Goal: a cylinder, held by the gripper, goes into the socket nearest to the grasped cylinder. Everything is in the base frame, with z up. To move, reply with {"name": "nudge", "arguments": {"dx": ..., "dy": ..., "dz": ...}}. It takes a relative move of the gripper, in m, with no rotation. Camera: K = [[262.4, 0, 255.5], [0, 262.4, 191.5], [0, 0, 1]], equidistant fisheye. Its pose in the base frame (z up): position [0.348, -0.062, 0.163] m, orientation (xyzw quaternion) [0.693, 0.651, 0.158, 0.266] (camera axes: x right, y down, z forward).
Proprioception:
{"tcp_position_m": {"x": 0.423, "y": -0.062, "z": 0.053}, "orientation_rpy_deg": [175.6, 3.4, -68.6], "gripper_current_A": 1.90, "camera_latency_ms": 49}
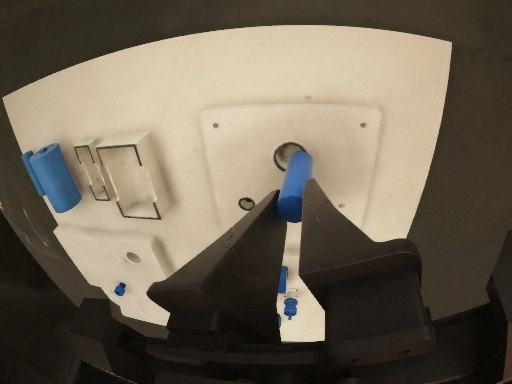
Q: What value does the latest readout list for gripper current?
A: 1.90 A

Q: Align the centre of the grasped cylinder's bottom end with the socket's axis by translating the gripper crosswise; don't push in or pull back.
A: {"name": "nudge", "arguments": {"dx": 0.000, "dy": -0.006, "dz": 0.000}}
